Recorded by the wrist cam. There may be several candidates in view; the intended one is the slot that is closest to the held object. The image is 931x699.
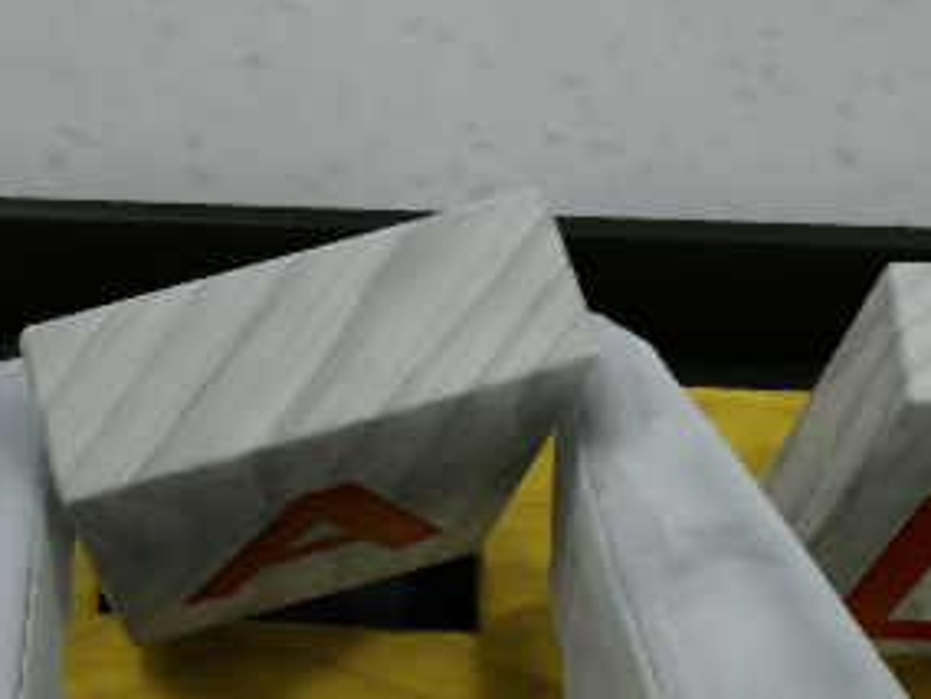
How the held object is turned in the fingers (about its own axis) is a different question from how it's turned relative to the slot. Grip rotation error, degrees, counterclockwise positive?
+15°
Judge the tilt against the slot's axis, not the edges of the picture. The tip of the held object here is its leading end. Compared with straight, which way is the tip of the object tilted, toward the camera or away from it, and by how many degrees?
Away from the camera, 12°
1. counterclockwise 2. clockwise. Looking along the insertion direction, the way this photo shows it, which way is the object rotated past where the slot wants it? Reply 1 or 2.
1
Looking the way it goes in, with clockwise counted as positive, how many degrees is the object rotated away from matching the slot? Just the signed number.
-19
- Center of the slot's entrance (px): (288, 553)
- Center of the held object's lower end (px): (289, 539)
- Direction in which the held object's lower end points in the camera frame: [0.06, 0.27, 0.96]
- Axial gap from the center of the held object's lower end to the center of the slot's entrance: 4 mm
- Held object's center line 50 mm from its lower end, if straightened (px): (299, 226)
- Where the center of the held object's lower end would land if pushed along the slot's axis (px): (288, 557)
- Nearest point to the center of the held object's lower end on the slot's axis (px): (289, 535)
